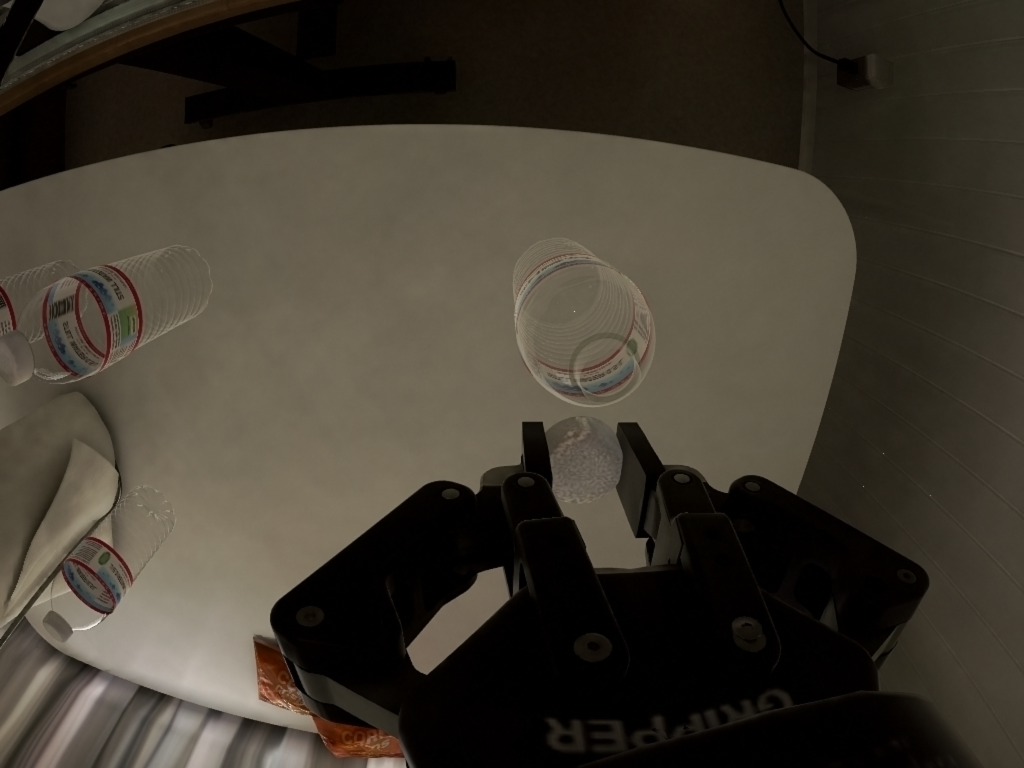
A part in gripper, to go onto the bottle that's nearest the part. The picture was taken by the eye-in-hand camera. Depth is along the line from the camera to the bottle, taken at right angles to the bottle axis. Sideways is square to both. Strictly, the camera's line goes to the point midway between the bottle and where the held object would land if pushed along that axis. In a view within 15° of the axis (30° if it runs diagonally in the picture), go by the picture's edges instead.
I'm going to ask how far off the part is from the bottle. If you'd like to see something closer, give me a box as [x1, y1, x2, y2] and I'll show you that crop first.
[460, 310, 710, 560]
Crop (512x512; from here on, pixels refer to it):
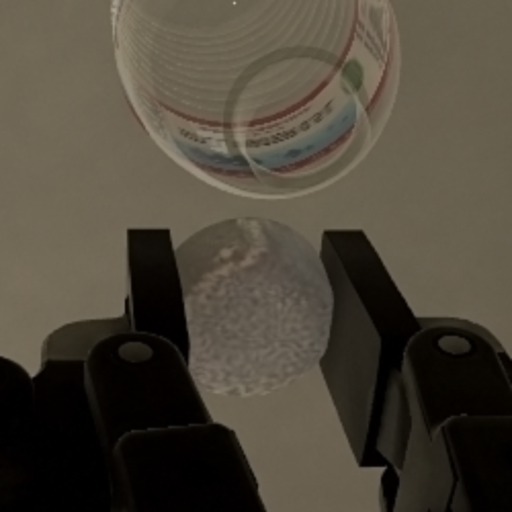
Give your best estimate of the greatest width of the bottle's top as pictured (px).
128
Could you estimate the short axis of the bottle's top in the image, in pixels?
115
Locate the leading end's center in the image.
(241, 292)
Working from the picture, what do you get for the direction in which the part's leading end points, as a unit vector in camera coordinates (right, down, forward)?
[-0.02, -0.39, 0.92]
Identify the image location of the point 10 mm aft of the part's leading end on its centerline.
(250, 324)
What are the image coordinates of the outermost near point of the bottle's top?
(288, 84)
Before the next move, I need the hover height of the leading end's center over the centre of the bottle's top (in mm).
16.8
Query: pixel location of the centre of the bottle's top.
(308, 140)
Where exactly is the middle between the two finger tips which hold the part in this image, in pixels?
(241, 282)
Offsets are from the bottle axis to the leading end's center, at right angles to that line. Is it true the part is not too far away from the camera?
No
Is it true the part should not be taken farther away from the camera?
Yes
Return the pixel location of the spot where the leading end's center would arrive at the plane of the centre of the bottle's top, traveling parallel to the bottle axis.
(228, 245)
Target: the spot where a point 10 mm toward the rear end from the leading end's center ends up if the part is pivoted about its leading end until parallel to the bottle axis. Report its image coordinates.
(250, 324)
